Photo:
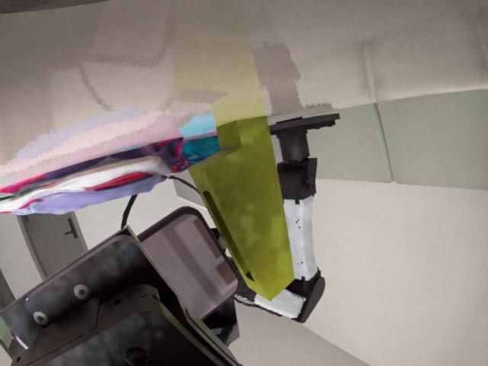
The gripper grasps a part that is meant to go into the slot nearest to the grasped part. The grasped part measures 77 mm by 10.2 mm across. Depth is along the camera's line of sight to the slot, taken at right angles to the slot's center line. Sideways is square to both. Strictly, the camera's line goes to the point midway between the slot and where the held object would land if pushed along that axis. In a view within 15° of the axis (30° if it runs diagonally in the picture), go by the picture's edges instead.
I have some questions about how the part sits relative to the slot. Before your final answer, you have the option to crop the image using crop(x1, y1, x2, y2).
crop(110, 160, 270, 320)
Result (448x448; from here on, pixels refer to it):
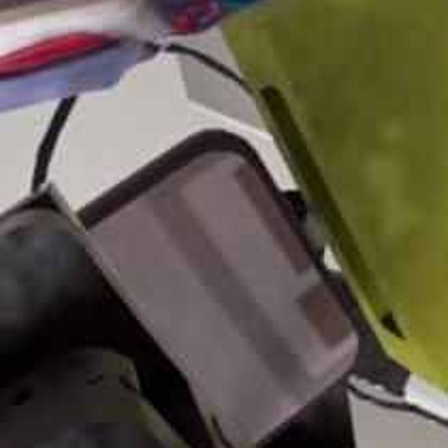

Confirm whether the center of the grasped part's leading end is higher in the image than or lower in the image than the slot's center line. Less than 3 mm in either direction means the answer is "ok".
ok

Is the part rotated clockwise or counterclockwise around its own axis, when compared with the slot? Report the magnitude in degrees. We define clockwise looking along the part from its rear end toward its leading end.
counterclockwise, 2°

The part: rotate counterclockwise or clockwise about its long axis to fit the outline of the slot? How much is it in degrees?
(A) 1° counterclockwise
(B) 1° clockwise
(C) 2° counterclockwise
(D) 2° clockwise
D

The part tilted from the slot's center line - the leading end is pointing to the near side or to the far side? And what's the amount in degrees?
near side, 2°

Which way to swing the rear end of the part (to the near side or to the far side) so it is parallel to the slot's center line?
near side

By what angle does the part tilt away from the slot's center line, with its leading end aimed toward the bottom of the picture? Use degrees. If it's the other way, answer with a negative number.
-2

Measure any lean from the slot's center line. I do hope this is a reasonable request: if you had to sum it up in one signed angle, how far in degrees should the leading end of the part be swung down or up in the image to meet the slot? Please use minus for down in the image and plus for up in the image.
-2°

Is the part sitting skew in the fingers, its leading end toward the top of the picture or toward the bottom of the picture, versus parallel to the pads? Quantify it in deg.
0°
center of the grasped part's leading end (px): [308, 242]
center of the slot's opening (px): [335, 224]
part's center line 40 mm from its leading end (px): [178, 337]
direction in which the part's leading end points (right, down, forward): [0.75, -0.51, 0.42]
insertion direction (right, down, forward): [0.76, -0.47, 0.45]
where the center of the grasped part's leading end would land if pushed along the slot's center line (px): [335, 223]
